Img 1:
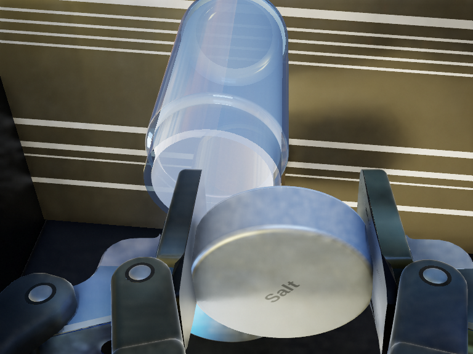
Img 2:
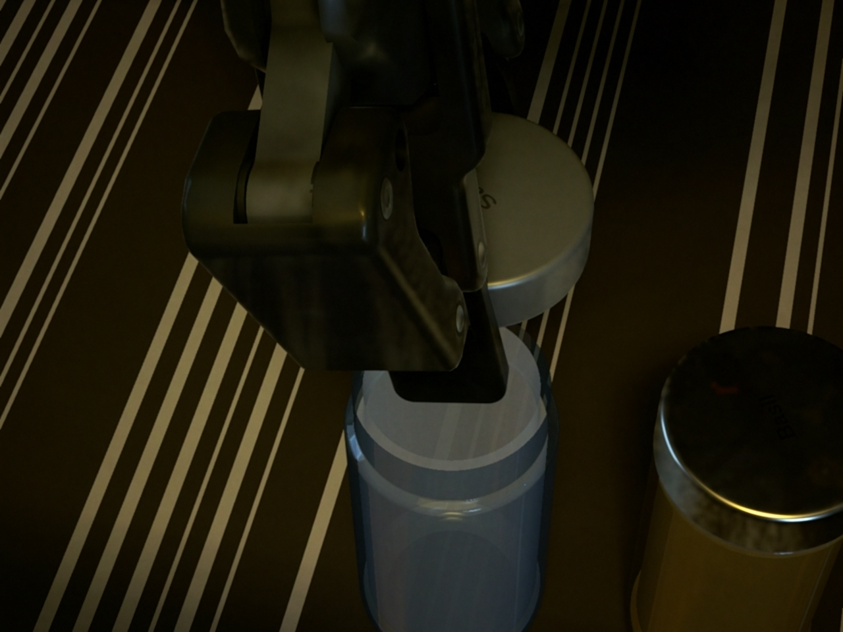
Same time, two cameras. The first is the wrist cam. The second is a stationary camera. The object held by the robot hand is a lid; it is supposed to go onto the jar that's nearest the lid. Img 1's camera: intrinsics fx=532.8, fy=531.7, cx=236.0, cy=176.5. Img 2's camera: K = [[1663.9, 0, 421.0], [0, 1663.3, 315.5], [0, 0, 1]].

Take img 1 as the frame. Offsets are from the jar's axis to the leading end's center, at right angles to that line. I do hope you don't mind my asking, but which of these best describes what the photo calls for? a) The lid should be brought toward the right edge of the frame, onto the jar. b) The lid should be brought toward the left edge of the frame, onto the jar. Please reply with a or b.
b
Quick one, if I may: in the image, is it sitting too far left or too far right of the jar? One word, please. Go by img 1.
right
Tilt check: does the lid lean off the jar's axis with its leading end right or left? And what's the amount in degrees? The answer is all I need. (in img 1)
1 degree left
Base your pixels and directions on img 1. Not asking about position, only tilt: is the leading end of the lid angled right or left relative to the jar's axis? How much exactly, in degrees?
1 degree left
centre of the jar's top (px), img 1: [215, 157]
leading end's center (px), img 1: [280, 247]
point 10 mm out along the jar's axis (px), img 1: [212, 180]
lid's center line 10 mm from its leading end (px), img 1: [281, 280]
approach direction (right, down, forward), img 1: [0.07, -0.68, 0.73]
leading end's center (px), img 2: [473, 238]
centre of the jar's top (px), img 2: [451, 416]
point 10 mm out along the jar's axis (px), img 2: [451, 388]
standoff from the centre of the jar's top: 32.8 mm
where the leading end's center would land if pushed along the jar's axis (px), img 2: [471, 337]
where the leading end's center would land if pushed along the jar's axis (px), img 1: [281, 162]
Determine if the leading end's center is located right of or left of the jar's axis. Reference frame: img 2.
right
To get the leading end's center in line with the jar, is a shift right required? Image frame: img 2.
no
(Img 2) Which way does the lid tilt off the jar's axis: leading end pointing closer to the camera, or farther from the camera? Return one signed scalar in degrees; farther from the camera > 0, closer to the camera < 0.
-1
